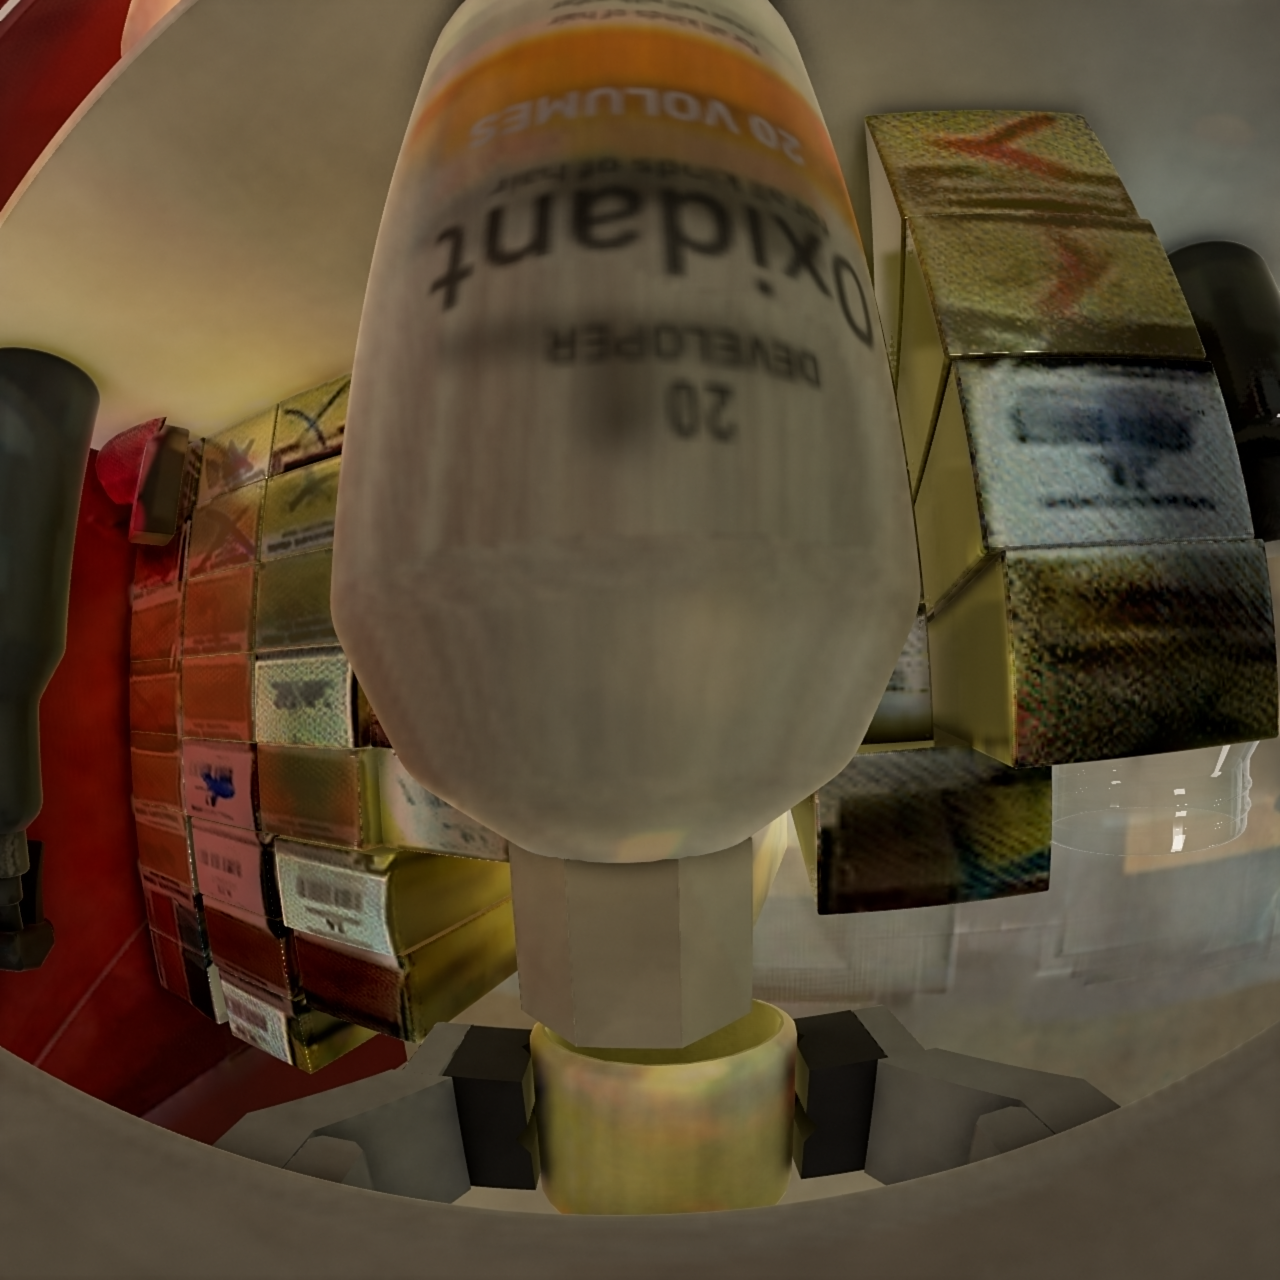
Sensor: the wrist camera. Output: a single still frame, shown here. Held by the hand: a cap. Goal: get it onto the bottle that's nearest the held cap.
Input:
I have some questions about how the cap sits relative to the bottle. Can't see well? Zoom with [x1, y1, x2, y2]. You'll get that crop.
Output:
[370, 730, 920, 1280]
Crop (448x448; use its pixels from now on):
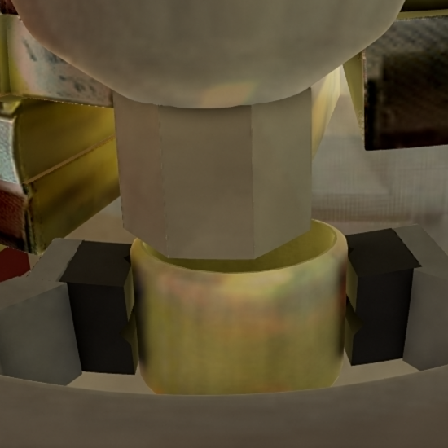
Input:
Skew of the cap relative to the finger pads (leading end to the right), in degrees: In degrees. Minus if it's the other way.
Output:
0
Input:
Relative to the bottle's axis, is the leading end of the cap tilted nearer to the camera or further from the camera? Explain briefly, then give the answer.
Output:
Leading end at (238, 238)
20 mm back along its center line: (241, 343)
If it were straight, that would be at (241, 331)
The difference has a component of 12.7 px nearer to the camera
At about 3.48 px/mm, that's 12.7 / 3.48 = 3.6 mm
Its tail end leans asin(3.6 / 20) = 10° that way, so its leading end points further from the camera
=> Further
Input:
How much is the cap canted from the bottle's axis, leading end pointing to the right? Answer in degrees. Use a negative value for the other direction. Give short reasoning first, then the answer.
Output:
Leading end at (238, 238)
20 mm back along its center line: (241, 343)
If it were straight, that would be at (241, 331)
The difference has a component of 0.7 px to the left
At about 6.02 px/mm, that's 0.7 / 6.02 = 0.1 mm
Its tail end leans asin(0.1 / 20) = 0° that way
=> 0
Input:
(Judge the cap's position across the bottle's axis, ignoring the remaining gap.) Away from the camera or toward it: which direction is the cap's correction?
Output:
Toward the camera.
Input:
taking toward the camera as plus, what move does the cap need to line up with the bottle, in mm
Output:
+2.7 mm
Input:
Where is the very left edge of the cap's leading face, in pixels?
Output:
(131, 238)
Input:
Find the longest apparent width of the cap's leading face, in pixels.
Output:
217 px
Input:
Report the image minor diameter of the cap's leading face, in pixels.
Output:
67 px
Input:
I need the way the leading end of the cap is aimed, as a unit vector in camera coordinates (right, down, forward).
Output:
[-0.03, -0.96, 0.28]
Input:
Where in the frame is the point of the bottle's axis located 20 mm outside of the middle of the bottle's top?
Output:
(223, 317)
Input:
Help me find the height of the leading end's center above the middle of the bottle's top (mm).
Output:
5.7 mm
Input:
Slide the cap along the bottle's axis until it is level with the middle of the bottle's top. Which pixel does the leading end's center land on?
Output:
(237, 207)
